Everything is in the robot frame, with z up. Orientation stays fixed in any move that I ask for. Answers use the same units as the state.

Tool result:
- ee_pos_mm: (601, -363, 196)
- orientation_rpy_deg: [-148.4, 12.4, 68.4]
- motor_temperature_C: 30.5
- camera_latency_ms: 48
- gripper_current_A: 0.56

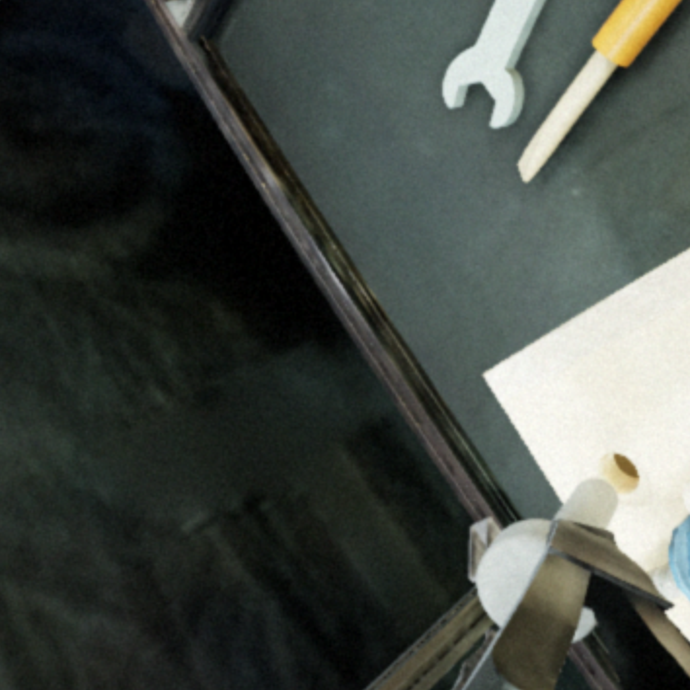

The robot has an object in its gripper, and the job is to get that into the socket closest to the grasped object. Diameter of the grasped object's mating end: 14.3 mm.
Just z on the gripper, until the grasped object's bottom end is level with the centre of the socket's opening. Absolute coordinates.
(601, -363, 176)
